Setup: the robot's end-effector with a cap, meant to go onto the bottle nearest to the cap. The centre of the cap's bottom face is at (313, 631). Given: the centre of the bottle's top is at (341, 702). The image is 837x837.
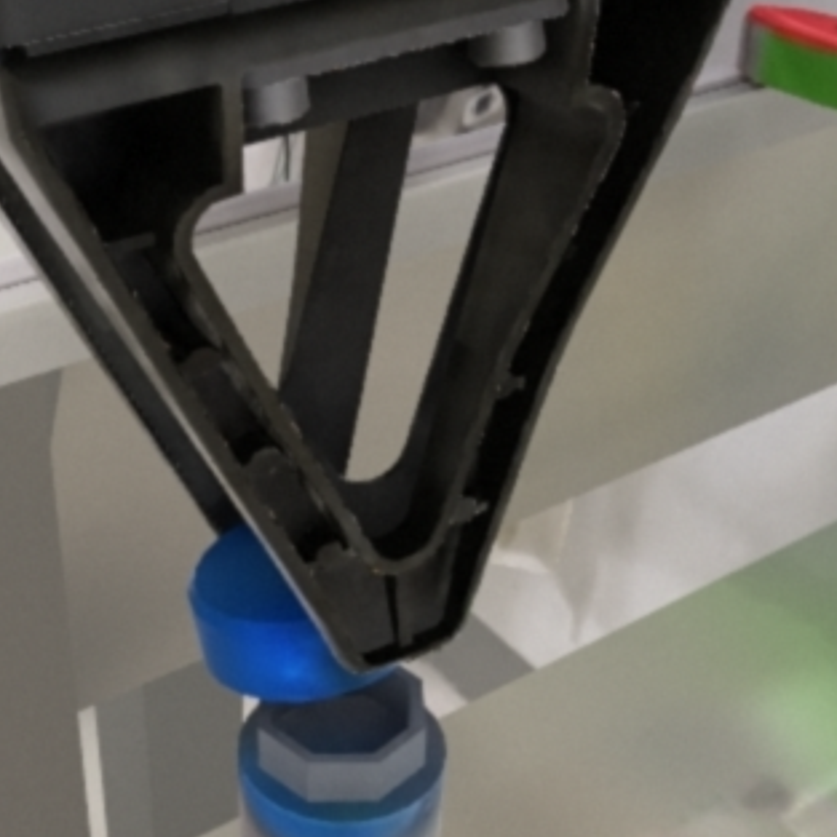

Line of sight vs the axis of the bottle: 47°
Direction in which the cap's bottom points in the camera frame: [0.16, 0.84, 0.51]
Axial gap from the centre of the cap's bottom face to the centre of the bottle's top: 0.81 cm
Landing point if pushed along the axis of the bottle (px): (312, 683)
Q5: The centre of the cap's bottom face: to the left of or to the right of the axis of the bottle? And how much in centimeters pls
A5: 0.35 cm left
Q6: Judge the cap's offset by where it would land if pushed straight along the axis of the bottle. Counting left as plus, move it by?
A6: -3.5 mm
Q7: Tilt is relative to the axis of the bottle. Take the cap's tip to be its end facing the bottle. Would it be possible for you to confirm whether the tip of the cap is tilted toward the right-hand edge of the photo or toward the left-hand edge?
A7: It is tilted toward the right-hand edge.
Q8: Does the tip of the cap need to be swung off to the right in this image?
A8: No.
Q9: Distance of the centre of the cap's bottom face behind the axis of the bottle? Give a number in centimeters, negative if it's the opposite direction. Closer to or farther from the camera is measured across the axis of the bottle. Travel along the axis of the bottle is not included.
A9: 0.32
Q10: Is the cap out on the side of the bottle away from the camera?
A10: Yes
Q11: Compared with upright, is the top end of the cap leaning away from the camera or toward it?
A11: away
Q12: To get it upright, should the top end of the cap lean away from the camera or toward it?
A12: toward
